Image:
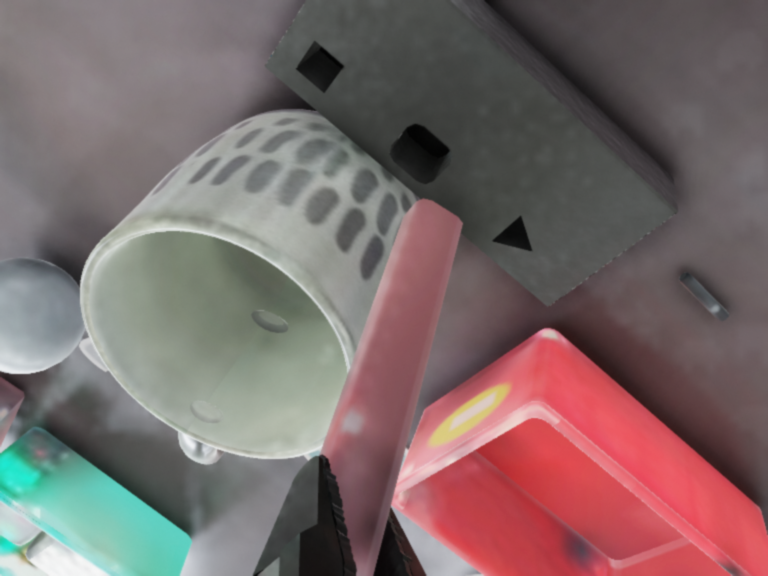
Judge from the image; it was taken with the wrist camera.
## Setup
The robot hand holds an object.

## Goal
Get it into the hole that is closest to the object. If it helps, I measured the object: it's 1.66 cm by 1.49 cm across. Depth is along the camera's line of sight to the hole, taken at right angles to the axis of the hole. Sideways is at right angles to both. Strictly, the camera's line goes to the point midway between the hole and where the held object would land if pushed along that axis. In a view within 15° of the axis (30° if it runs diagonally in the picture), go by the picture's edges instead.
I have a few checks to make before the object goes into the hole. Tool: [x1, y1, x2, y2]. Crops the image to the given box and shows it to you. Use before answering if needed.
[320, 50, 620, 350]
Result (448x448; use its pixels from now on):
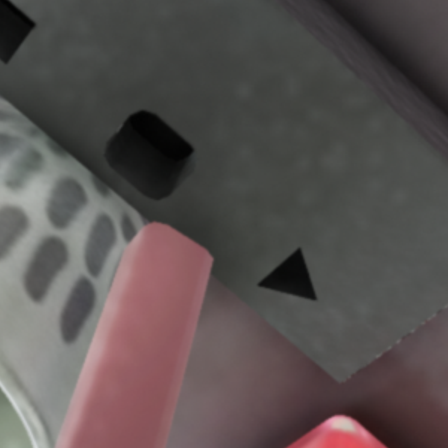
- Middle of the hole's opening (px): (150, 156)
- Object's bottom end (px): (167, 258)
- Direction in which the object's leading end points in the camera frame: [0.24, -0.70, 0.67]
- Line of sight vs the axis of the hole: 27.2°
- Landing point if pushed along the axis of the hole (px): (193, 201)
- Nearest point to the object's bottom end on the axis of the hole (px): (119, 210)
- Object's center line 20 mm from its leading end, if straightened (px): (144, 309)
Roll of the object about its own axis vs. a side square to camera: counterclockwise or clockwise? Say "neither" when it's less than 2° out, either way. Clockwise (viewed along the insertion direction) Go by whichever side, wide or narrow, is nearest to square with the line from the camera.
Clockwise
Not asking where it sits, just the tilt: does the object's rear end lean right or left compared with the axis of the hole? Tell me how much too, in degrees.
5.4° right
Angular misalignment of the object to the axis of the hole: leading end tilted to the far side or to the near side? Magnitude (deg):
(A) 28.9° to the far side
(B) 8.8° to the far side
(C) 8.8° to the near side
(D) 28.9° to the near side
C
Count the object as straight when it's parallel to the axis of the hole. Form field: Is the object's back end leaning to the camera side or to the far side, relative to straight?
The back end leans 8.8° to the far side.
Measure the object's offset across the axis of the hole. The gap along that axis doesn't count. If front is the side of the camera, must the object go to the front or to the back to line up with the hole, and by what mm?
To the front, 5 mm.
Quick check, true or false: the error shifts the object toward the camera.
False
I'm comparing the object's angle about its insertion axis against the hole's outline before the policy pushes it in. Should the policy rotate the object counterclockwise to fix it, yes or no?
No.
